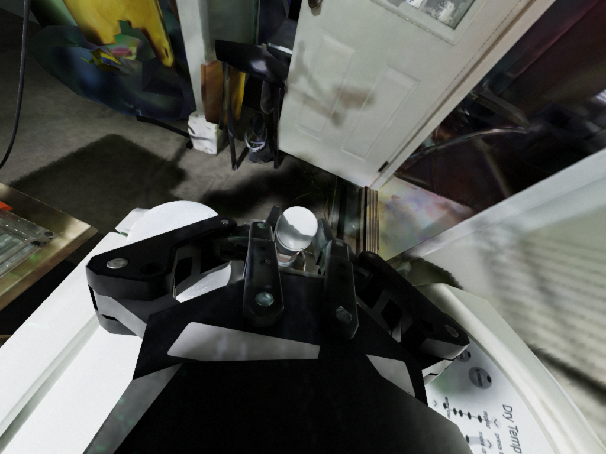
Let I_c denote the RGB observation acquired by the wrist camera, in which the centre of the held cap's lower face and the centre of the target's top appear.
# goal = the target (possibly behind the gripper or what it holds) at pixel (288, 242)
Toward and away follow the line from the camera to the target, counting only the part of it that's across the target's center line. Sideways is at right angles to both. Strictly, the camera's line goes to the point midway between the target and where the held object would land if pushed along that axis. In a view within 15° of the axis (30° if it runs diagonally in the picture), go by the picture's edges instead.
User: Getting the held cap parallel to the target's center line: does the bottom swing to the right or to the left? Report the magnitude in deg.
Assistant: left, 0.8 degrees
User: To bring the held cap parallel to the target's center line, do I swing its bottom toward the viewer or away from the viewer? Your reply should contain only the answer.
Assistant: toward
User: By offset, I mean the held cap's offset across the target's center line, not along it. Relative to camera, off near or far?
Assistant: Far
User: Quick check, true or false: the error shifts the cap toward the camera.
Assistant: False
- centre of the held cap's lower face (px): (294, 233)
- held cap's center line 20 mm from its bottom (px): (299, 223)
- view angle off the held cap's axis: 25.7 degrees
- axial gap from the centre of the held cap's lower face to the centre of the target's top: 6.5 mm
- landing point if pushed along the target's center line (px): (293, 236)
